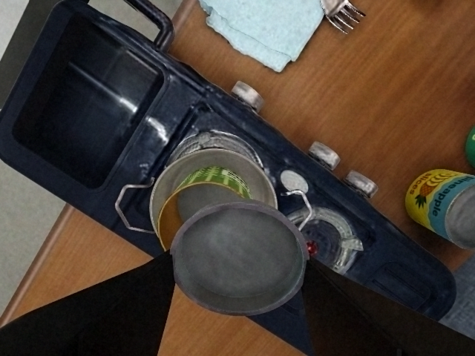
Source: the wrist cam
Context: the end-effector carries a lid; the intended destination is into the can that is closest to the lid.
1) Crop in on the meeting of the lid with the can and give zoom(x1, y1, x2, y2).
zoom(130, 76, 410, 356)
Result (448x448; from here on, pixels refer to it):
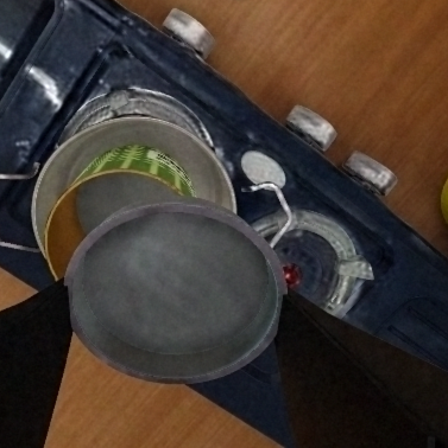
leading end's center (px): (174, 279)
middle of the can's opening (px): (124, 246)
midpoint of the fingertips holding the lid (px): (178, 296)
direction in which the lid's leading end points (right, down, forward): [0.02, -0.36, 0.93]
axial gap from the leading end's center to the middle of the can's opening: 30.3 mm
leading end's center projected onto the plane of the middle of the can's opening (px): (174, 239)
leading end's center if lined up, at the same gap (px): (112, 288)

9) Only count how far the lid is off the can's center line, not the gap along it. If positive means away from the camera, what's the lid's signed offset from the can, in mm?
-6.0 mm

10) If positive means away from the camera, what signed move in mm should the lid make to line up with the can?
+6.0 mm

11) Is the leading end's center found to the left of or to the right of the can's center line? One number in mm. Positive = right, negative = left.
+18.7

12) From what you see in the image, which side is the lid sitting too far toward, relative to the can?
The right

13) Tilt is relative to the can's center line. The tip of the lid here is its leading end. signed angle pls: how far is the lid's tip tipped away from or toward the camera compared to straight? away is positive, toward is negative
-8.4°
